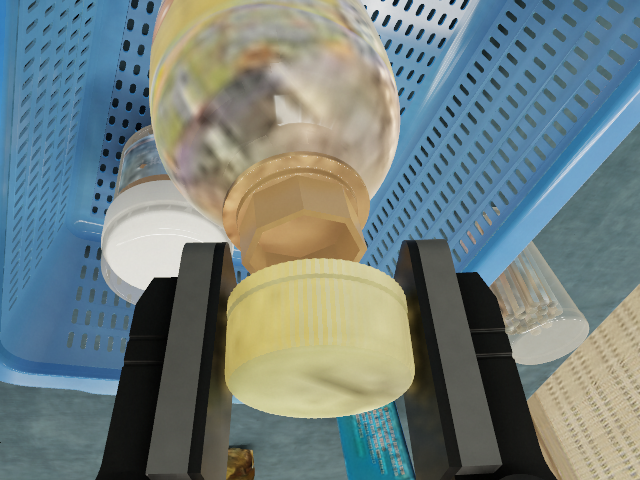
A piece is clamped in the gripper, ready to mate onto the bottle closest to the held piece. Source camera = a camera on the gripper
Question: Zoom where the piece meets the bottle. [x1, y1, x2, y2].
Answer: [130, 140, 440, 450]
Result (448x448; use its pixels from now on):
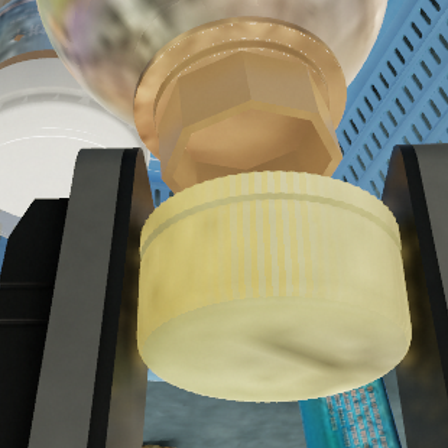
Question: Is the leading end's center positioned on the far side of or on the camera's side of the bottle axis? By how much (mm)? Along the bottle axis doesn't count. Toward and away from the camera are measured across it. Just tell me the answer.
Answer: 4.5 mm to the camera's side
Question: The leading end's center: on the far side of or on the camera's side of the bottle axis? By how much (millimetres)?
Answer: 4.5 mm to the camera's side
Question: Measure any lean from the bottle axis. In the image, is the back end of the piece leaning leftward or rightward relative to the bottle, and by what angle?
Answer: Leftward, 8°
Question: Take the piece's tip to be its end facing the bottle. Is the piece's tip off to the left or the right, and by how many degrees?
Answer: The right, 8°
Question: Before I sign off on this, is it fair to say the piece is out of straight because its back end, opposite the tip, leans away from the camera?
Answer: Yes
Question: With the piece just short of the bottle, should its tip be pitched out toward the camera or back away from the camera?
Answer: Back away from the camera
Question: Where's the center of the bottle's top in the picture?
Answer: [253, 167]
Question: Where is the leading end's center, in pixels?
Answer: [270, 243]
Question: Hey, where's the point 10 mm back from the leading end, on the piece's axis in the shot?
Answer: [272, 322]
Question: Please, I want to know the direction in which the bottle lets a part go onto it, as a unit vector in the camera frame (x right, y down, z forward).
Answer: [-0.15, -0.70, 0.70]
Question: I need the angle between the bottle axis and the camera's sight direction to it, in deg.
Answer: 47
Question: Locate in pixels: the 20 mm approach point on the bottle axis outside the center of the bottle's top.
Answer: [276, 288]
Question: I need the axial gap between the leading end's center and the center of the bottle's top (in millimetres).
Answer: 16.8
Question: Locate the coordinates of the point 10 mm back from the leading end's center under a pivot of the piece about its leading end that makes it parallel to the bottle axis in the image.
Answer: [283, 315]
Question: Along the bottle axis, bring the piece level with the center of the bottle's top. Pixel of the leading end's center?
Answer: [251, 144]
